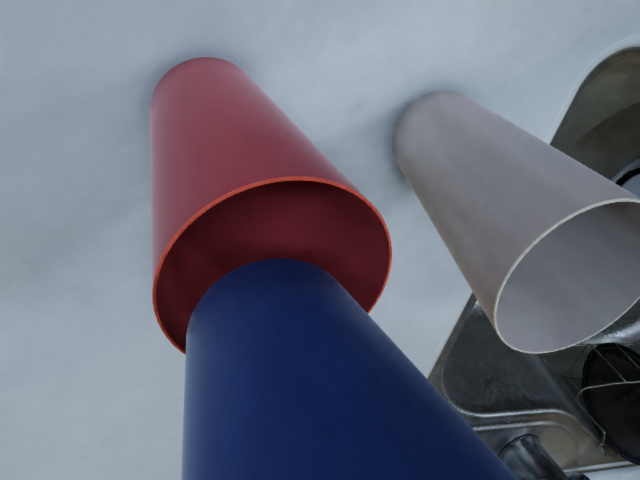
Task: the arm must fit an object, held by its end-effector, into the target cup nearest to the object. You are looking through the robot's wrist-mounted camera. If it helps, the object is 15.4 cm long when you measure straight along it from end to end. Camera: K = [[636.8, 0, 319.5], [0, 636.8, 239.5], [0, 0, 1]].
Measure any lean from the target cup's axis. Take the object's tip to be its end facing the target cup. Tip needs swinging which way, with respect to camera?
Toward the camera.

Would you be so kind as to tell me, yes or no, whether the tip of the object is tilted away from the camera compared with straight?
Yes

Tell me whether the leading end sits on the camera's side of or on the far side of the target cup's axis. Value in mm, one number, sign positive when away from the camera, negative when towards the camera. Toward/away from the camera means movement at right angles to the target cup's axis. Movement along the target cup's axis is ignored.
7.1

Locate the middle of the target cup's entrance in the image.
x=278, y=283

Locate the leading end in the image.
x=270, y=330

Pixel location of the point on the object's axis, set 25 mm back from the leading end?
x=286, y=371

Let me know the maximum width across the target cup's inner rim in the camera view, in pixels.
241

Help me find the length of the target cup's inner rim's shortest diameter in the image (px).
176

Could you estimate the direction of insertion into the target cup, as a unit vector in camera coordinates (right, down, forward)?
[-0.31, -0.58, 0.75]

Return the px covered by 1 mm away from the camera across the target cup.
2.0

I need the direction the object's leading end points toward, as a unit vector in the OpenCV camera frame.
[-0.27, -0.41, 0.87]

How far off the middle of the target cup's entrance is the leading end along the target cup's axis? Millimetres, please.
13.8 mm

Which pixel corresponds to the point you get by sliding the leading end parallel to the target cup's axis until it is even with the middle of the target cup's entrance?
x=261, y=305

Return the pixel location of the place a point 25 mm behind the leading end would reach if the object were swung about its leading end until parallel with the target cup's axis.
x=290, y=382
